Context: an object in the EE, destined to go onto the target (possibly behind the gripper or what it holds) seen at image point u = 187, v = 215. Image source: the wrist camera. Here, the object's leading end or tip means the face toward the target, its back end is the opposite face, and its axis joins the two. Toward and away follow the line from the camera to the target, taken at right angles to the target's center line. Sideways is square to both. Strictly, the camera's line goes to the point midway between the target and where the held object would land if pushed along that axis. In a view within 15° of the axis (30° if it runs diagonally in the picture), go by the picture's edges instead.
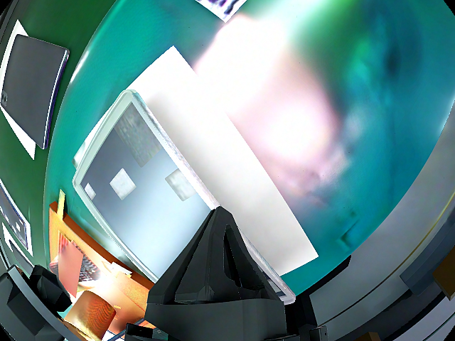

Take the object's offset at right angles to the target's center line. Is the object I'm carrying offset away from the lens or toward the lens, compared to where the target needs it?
It's offset away from the lens.
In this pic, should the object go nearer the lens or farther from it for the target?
Nearer
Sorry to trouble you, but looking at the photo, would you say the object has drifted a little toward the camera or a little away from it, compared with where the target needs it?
away
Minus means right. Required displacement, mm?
-5.6 mm
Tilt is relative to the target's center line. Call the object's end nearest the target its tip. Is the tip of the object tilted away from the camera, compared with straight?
No
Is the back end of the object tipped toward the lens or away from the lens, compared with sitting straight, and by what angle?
Away from the lens, 10°
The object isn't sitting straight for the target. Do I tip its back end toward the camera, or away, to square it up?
Toward
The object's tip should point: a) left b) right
a
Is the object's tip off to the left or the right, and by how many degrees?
The right, 8°
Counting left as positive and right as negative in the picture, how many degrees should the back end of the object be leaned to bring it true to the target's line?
-8°
